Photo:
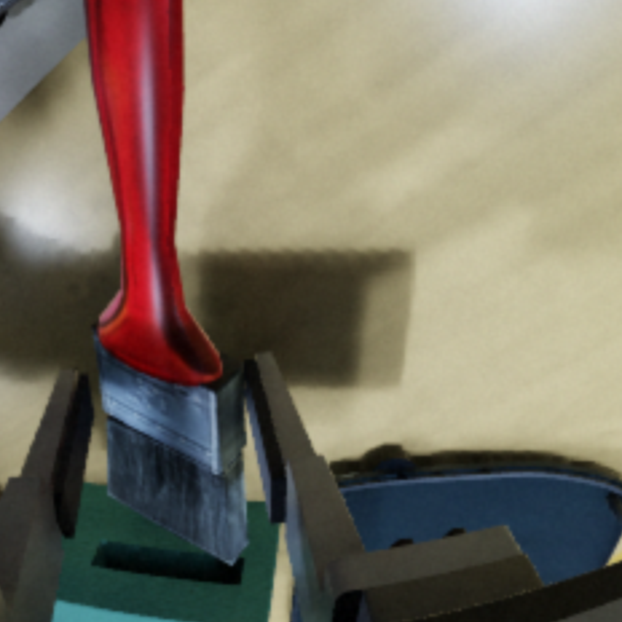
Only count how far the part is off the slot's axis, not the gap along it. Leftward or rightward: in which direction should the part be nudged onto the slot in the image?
Leftward
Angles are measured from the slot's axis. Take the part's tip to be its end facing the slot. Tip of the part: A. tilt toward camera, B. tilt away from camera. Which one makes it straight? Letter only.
A
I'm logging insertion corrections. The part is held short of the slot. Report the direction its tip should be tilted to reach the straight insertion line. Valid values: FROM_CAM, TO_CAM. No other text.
TO_CAM
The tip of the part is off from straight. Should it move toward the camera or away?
toward
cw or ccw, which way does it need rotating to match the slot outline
ccw
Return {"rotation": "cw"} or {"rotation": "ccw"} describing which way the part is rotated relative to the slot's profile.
{"rotation": "cw"}
